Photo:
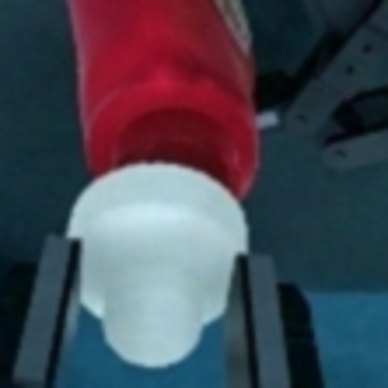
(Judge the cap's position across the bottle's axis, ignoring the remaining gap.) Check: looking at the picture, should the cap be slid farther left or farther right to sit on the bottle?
Farther right

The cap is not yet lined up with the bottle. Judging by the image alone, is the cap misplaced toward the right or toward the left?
Toward the left

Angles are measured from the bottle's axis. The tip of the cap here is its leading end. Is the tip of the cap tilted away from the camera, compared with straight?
No

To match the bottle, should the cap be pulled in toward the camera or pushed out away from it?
Pulled in

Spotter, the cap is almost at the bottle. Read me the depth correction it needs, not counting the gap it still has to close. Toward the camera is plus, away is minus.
+3 mm

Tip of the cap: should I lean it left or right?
Left.

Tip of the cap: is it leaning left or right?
Right.

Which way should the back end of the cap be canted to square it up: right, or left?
It should be canted right.
